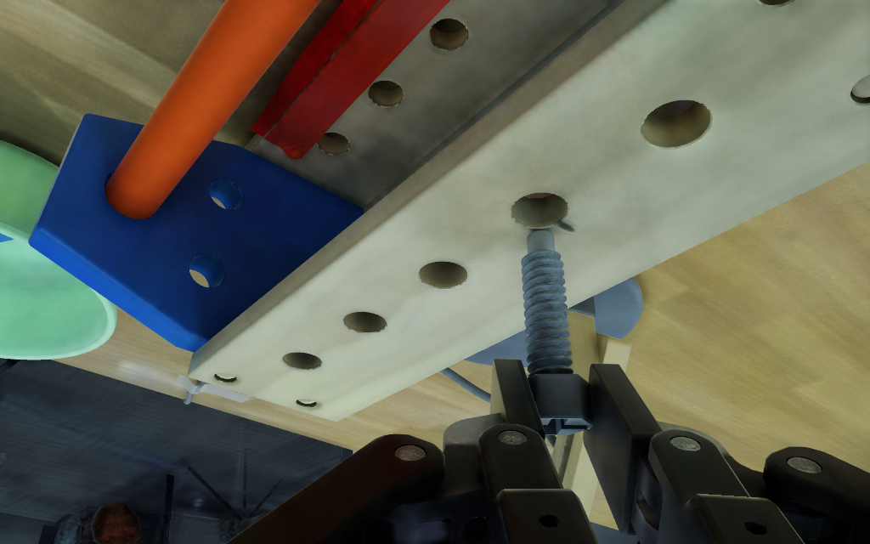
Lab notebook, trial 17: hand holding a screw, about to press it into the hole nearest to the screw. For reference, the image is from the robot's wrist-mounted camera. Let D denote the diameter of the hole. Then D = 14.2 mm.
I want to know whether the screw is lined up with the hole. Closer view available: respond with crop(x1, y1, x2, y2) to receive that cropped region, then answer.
crop(440, 150, 690, 400)
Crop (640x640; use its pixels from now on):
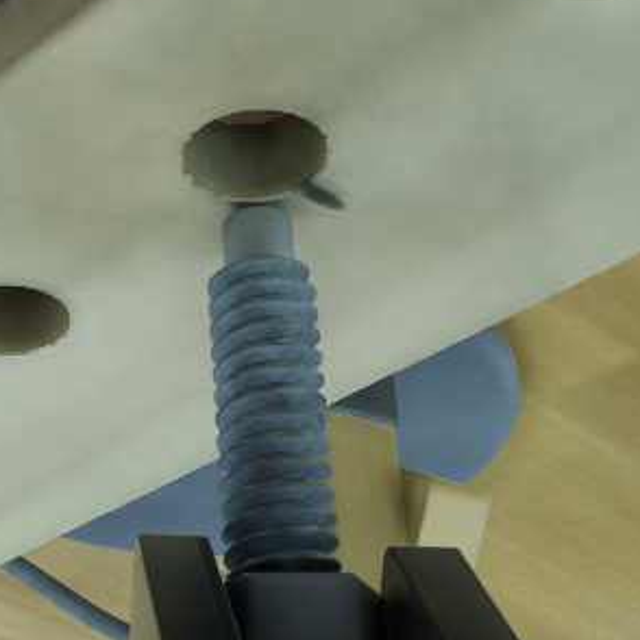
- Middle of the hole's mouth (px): (255, 157)
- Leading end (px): (256, 220)
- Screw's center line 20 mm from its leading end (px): (269, 395)
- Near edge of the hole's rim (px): (252, 111)
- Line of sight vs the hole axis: 52 degrees
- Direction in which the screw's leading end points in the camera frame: [0.00, -0.90, 0.44]
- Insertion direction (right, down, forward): [0.03, -0.84, 0.55]
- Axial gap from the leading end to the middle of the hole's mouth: 0.12 cm
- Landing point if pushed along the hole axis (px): (255, 211)
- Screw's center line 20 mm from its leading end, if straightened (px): (266, 384)
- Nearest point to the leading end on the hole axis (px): (255, 166)
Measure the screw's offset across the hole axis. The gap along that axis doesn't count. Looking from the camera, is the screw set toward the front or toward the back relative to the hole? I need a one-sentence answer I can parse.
It is set toward the back.
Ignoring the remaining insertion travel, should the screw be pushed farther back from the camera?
No.
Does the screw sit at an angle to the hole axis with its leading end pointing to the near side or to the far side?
Near side
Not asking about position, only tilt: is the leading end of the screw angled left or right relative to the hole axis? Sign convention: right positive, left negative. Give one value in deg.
0
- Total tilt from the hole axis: 7 degrees
